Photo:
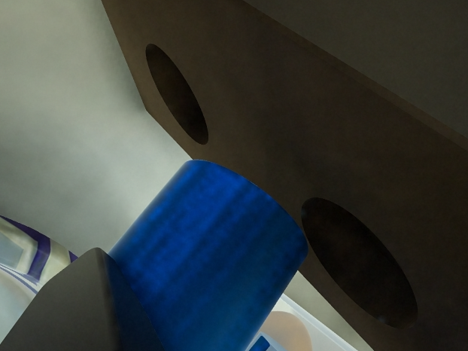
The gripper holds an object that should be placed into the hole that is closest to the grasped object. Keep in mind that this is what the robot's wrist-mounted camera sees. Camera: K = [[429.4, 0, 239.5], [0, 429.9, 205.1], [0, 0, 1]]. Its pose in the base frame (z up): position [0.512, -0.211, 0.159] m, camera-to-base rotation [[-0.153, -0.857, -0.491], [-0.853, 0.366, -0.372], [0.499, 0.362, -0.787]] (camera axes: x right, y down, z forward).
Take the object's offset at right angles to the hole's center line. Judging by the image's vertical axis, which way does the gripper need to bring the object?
Down
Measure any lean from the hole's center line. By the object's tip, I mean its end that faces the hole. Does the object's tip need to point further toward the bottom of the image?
Yes
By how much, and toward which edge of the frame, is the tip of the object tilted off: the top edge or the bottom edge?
18.2° toward the top edge
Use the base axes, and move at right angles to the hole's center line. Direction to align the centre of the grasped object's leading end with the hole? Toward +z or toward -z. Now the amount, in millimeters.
14 mm +z
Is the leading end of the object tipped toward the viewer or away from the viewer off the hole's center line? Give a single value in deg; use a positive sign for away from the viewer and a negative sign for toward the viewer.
+3.0
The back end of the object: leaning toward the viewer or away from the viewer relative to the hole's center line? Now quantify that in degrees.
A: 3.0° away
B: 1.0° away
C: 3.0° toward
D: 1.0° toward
C
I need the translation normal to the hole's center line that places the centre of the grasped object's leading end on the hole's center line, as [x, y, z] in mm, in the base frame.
[-14.8, -3.3, 13.7]
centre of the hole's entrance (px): (352, 263)
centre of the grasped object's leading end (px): (243, 211)
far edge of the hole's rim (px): (327, 272)
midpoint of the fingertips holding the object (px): (130, 317)
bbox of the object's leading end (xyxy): [182, 157, 309, 258]
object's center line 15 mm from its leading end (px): (196, 274)
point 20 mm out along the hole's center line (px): (272, 326)
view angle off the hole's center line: 67.9°
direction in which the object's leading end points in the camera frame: [0.57, -0.75, 0.33]
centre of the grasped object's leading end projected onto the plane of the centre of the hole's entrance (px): (290, 179)
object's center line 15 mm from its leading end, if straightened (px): (178, 256)
